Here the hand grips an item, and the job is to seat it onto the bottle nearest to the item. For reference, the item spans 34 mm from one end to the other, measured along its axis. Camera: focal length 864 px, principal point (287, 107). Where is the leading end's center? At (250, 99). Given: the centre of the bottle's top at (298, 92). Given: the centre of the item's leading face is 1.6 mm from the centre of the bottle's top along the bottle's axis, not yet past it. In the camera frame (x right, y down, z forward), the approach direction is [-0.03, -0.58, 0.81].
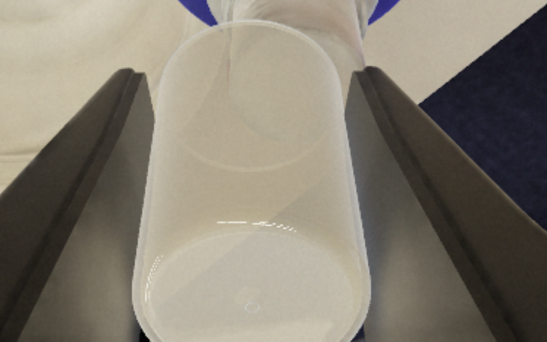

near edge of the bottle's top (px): (298, 30)
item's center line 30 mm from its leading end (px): (251, 277)
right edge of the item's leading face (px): (341, 96)
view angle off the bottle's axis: 35°
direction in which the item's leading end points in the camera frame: [-0.04, -0.56, 0.83]
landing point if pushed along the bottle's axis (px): (250, 92)
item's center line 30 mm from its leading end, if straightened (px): (247, 284)

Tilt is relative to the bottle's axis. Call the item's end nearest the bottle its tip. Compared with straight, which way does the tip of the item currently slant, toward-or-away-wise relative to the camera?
Away from the camera
